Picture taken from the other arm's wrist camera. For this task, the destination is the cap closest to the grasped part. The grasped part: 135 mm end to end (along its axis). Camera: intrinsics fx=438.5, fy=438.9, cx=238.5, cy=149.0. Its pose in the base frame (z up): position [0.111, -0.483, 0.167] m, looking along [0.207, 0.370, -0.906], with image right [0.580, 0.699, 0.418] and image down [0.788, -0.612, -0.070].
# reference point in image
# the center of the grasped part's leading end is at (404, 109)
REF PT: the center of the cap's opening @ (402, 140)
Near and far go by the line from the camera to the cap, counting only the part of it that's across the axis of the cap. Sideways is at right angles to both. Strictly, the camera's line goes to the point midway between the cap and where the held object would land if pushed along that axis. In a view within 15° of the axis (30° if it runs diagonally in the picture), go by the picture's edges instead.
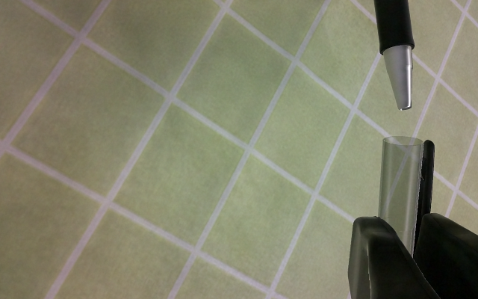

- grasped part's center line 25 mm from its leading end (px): (392, 14)
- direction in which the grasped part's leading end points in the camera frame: [0.07, 0.99, -0.15]
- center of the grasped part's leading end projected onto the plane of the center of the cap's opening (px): (402, 140)

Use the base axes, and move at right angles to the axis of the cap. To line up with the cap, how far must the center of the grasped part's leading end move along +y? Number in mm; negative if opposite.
-0.3

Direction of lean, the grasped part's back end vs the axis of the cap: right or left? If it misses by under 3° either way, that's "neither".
left

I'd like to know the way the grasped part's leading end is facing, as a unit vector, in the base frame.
[0.79, -0.61, 0.10]

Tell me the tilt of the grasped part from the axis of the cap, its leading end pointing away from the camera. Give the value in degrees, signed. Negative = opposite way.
-22

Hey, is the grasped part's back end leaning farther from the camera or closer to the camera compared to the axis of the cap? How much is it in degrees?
farther, 22°

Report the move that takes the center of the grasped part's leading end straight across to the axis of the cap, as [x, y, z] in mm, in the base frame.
[0.0, -0.3, 0.4]
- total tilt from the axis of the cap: 24°
